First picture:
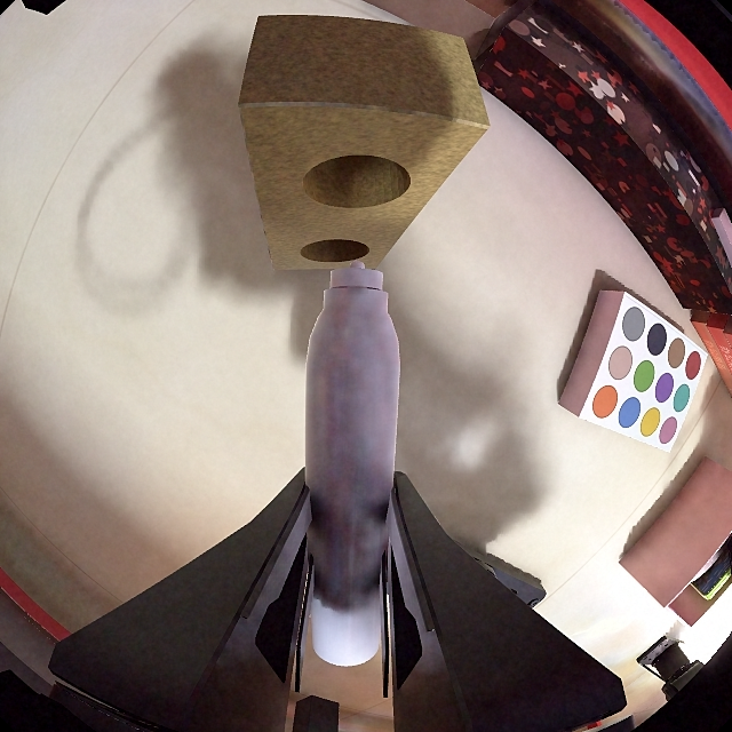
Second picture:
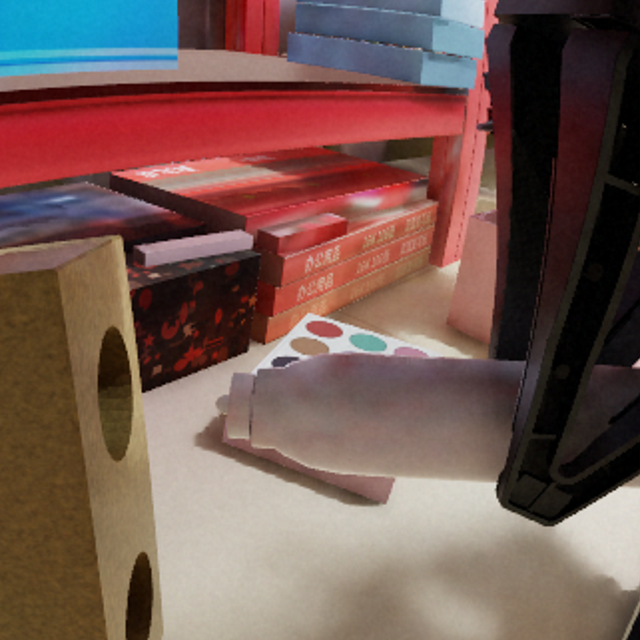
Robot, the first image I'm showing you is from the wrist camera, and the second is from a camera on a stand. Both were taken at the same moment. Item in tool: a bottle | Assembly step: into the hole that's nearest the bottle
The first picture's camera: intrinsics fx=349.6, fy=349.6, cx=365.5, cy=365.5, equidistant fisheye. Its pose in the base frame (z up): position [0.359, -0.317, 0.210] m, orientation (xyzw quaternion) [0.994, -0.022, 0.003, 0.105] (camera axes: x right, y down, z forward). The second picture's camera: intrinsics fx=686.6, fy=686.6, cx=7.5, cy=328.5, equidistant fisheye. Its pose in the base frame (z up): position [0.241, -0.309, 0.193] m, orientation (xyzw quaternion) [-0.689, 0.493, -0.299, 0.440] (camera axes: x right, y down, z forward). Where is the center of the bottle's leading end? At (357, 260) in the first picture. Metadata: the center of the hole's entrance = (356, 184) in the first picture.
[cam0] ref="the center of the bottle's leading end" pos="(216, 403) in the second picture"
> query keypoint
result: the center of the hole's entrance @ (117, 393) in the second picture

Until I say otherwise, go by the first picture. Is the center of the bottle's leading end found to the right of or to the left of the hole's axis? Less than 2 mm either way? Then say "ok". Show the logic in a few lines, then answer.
Leading end at (357, 260), hole at (356, 184)
Gap along the axis ≈ 19.8 mm
Pushed straight in, it lands at (354, 190)
Its miss has a component of 2.2 px to the left
Scale that way ≈ 3.9 px/mm
Offset = 2.2 / 3.9 = 0.6 mm
Answer: ok
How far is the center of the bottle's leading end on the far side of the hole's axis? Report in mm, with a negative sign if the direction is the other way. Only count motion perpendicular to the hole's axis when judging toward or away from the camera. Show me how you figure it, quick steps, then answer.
The first picture: leading end at (357, 260), hole at (356, 184)
The second picture: leading end at (216, 403), hole at (117, 393)
Let g be the gap along the axis, d the offset away from the first picture's camera, and s the offset to the right in the first picture
s ≈ -0.6 mm
In the first picture it looks 18.6 mm out along the axis: 0.86 g + 0.5 d = 18.6
In the second picture it looks 2.9 mm across the axis (down is positive): 0.88 d - 0.48 s = 2.9
Solving: g = 19.9 mm, d = 3.0 mm
Answer: 3.0
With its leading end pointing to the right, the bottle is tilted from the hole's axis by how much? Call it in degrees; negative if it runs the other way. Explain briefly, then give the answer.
Leading end at (357, 260)
50 mm back along its center line: (349, 459)
If it were straight, that would be at (366, 464)
The difference has a component of 16.5 px to the left
At about 4.01 px/mm, that's 16.5 / 4.01 = 4.1 mm
Its rear end leans asin(4.1 / 50) = 5° that way, so its leading end points to the right
Answer: 5
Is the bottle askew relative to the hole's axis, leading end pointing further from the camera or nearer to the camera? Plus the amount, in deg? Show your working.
If it were straight, the bottle would be seen about 72° from end-on
It's seen about 78° from end-on
Its rear end leans 78 - 72 = 6° further from the camera, so its leading end points nearer to the camera
Answer: nearer, 6°
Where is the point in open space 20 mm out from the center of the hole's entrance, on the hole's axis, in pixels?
(359, 257)
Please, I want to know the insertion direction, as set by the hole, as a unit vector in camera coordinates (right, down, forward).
[-0.04, -1.00, 0.01]
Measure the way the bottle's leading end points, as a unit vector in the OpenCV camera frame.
[0.04, -1.00, -0.09]
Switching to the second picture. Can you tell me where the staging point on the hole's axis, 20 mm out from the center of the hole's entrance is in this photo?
(215, 388)
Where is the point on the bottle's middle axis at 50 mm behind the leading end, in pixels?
(467, 420)
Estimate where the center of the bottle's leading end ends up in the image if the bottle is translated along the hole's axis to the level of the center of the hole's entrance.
(118, 407)
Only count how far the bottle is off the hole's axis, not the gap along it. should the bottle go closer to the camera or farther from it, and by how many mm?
closer to the camera, 0.9 mm
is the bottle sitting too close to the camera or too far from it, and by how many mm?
too far from the camera, 0.9 mm
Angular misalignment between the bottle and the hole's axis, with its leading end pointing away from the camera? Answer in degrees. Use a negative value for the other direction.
1
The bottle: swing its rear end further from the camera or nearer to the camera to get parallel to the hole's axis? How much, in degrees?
further, 1°
